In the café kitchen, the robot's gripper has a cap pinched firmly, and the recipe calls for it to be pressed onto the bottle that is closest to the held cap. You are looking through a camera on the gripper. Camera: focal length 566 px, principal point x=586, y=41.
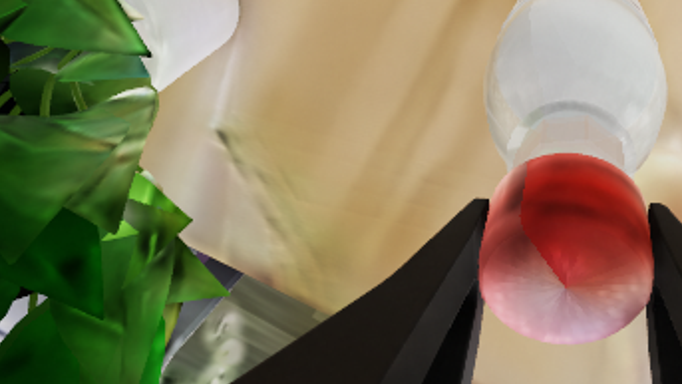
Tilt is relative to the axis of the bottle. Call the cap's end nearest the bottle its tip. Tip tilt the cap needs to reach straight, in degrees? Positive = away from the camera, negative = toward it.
+10.0°
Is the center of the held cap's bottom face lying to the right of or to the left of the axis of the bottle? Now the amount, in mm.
right, 0.2 mm
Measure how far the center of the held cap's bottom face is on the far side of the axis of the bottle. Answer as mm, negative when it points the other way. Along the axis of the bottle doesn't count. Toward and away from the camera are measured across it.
-0.2
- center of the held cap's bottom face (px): x=568, y=218
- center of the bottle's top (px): x=569, y=193
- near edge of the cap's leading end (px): x=572, y=152
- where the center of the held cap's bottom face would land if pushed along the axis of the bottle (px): x=569, y=192
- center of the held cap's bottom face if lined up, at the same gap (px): x=567, y=219
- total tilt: 10.0°
